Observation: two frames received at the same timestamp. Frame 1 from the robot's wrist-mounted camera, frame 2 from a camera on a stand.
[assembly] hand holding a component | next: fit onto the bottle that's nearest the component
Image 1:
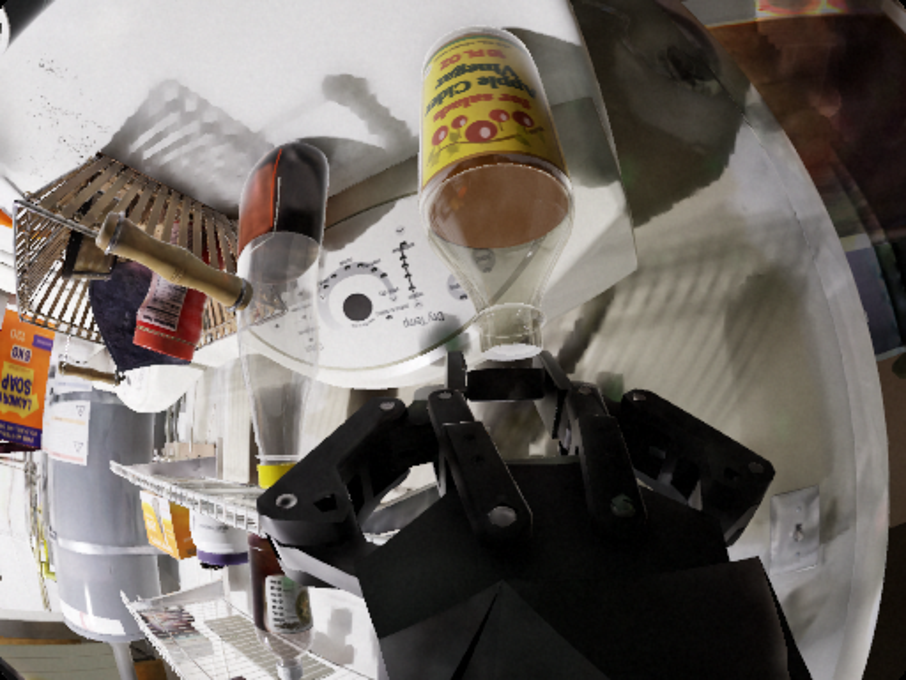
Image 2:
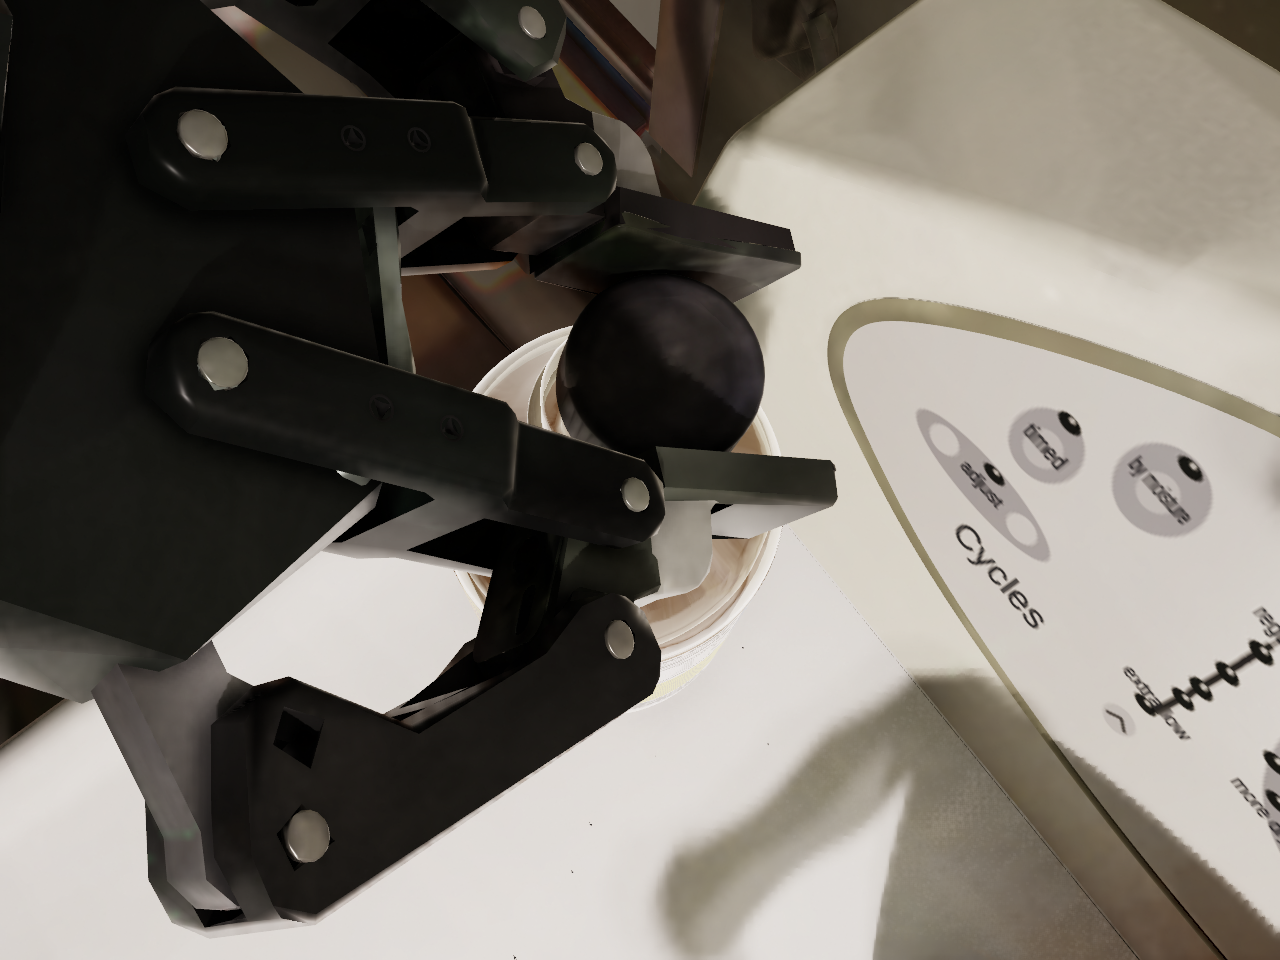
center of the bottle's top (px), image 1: (511, 353)
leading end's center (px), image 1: (505, 371)
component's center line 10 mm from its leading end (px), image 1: (505, 396)
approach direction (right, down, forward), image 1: [-0.04, -0.95, 0.30]
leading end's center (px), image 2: (653, 389)
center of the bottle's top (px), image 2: (617, 391)
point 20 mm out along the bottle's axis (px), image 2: (620, 348)
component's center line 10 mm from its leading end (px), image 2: (665, 369)
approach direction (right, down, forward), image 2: [-0.03, 0.25, 0.97]
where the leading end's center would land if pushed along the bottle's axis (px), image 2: (652, 401)
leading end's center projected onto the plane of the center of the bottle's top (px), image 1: (504, 356)

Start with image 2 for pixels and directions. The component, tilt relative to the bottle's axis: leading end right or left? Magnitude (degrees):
7° left

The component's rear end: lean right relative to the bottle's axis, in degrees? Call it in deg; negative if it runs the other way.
7

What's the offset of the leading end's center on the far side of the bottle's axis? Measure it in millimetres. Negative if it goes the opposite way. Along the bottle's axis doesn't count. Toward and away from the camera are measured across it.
-1.0
